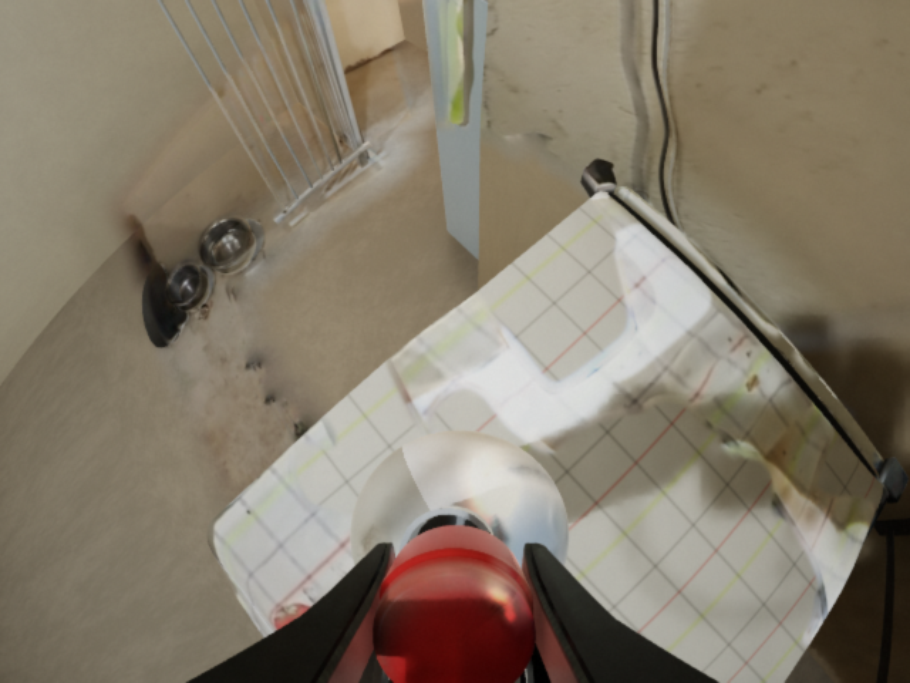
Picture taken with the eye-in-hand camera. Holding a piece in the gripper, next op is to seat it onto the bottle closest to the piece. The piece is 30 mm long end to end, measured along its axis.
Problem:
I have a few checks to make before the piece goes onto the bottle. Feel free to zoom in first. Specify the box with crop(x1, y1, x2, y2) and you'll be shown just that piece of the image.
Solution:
crop(360, 473, 570, 683)
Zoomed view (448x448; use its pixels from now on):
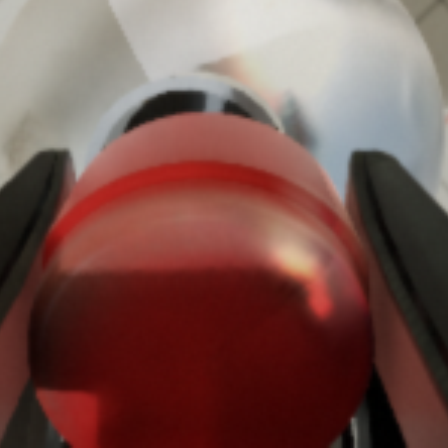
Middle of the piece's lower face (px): (205, 241)
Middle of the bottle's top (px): (186, 175)
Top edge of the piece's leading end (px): (204, 109)
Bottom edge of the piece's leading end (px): (205, 363)
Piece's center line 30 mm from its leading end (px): (200, 369)
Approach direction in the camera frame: [0.07, 0.32, 0.94]
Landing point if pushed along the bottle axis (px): (210, 227)
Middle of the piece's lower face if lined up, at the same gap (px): (180, 185)
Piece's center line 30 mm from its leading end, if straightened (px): (175, 321)

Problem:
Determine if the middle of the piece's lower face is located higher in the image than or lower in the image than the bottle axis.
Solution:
Lower

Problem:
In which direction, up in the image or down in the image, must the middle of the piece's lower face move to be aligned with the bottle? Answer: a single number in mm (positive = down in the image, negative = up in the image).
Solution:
-6

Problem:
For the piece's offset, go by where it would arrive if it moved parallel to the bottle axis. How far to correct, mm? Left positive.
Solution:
2 mm

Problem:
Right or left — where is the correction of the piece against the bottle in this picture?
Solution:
Left

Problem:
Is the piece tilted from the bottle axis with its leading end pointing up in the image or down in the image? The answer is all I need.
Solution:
Up

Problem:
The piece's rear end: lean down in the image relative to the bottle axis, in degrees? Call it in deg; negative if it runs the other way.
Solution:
+7
